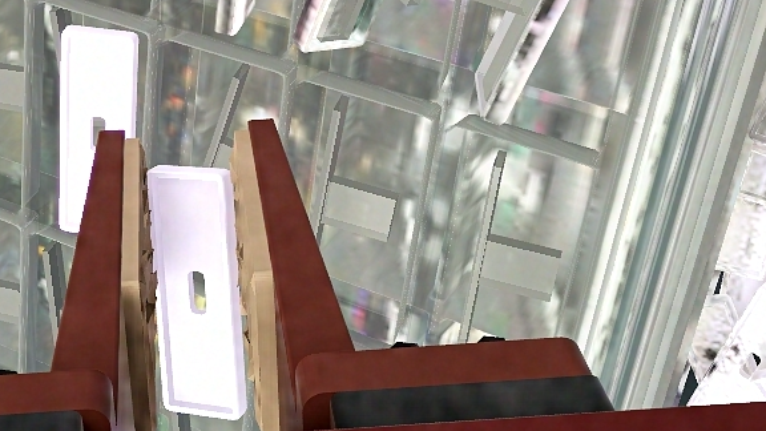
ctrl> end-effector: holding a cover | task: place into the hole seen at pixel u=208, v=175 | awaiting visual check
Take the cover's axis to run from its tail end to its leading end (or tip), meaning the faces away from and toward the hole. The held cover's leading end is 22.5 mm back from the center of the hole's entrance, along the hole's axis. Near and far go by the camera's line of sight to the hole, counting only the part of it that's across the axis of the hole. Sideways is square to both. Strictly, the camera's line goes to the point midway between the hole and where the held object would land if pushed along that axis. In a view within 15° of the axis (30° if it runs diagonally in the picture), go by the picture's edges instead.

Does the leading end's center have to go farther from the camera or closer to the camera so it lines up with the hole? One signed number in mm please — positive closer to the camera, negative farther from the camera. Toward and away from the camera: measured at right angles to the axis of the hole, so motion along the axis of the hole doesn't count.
-3
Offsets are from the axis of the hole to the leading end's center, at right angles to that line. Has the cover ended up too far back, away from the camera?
No
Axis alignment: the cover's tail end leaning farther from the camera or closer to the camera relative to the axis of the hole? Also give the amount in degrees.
Closer, 10°
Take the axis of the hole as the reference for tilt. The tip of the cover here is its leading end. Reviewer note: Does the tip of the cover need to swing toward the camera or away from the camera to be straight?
The tip needs to swing 10° toward the camera.
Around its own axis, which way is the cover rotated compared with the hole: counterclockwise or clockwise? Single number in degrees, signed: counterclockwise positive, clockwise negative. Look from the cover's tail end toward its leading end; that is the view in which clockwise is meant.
14
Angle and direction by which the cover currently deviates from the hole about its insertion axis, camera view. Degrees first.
14° counterclockwise
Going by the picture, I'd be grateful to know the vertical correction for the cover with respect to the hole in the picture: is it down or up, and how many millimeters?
Up, 12 mm
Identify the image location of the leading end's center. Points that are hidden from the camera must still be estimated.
[201, 289]
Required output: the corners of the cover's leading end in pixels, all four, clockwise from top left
[154, 163], [233, 168], [248, 412], [172, 401]
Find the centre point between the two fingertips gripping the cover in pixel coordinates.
[191, 203]
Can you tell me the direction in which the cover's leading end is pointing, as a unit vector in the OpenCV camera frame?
[0.44, -0.24, 0.86]
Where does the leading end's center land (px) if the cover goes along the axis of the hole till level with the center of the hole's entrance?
[271, 219]
